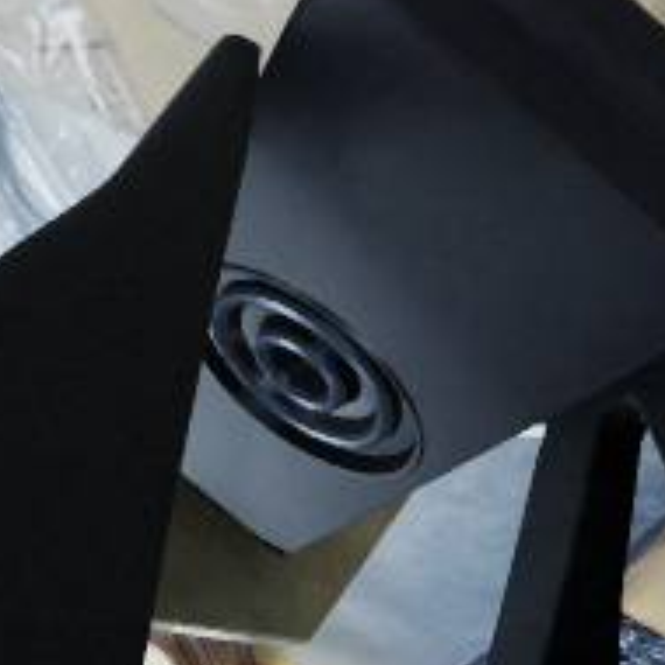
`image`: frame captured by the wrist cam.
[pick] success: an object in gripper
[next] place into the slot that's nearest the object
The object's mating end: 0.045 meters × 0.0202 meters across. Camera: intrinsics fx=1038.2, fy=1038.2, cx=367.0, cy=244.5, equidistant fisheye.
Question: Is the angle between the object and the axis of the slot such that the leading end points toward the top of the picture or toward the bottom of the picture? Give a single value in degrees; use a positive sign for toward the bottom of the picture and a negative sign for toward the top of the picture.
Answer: 1

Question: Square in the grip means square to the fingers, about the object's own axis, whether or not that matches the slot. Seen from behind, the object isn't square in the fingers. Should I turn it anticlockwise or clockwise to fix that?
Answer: anticlockwise

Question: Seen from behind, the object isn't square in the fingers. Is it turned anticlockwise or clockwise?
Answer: clockwise

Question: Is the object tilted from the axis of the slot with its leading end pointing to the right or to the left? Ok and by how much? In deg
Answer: 0 degrees

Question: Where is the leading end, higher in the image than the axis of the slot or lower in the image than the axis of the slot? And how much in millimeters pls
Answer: 3 mm lower

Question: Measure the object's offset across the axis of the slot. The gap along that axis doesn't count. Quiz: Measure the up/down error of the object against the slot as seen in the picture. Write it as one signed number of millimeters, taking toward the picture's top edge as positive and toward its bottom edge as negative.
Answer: -3 mm

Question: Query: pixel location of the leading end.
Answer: (222, 443)

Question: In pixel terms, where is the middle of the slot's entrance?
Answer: (222, 438)

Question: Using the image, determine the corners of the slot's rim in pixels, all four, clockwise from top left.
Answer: (165, 319), (348, 472), (284, 560), (92, 401)

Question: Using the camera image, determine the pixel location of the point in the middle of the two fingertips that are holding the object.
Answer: (438, 191)

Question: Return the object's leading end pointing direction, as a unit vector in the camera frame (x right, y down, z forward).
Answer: [-0.36, 0.41, 0.84]

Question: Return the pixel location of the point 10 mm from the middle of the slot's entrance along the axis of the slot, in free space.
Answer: (235, 426)

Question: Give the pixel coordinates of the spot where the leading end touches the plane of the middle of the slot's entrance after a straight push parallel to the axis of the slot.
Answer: (213, 451)

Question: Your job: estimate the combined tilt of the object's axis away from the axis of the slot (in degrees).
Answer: 1
